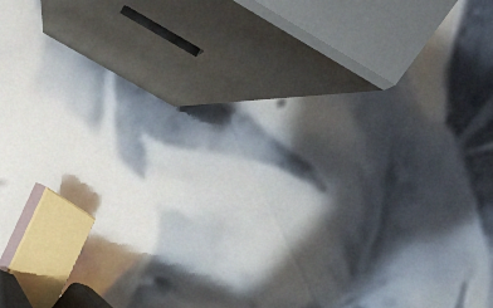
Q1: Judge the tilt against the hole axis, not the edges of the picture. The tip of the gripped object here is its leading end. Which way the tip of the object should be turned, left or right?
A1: It should be turned to the right.

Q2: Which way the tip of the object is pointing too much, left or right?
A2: It points too much to the left.

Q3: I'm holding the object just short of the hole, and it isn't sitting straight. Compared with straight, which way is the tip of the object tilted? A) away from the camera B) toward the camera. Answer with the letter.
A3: A

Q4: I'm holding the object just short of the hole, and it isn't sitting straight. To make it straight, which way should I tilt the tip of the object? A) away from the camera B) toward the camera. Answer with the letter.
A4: B

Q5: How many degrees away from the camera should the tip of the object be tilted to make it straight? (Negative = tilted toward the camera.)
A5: -9°

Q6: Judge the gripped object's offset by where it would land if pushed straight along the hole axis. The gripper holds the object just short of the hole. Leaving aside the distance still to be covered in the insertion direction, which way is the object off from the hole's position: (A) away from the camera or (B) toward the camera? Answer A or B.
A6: A

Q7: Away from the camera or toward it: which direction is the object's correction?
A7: Toward the camera.

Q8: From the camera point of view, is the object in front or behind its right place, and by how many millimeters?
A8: Behind, 6.5 mm
